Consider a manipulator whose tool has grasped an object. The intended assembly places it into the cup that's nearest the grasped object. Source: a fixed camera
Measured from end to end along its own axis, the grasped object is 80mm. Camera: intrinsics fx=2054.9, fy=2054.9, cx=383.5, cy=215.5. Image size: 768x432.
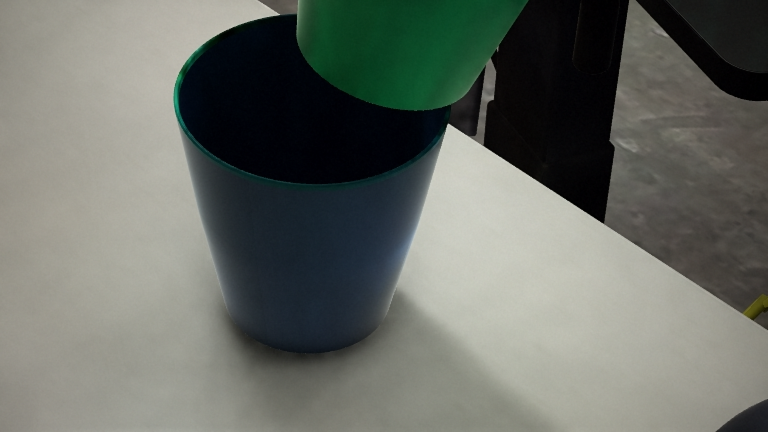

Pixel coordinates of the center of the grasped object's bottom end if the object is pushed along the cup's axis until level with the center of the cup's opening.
[383, 93]
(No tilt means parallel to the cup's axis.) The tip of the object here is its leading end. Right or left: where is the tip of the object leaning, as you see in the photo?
left
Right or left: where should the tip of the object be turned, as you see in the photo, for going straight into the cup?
right
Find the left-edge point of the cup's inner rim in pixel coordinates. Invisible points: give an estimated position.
[177, 88]
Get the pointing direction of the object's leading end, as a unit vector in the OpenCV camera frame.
[-0.26, 0.74, 0.62]
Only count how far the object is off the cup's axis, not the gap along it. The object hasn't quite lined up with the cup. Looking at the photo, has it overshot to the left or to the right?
It has overshot to the right.
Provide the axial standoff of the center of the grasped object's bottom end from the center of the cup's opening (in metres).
0.0150 m
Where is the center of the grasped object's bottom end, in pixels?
[386, 52]
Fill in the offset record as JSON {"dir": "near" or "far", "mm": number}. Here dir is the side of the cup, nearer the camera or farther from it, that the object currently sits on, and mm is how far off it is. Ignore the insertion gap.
{"dir": "far", "mm": 2.2}
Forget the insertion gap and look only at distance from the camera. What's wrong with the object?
Too far from the camera.
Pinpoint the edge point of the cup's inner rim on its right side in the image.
[447, 101]
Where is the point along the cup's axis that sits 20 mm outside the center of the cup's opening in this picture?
[314, 39]
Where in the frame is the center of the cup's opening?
[312, 95]
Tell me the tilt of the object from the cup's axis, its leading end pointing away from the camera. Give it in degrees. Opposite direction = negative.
-2
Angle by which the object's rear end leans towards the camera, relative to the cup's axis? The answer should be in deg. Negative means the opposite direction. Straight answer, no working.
-2
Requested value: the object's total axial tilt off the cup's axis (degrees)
12°
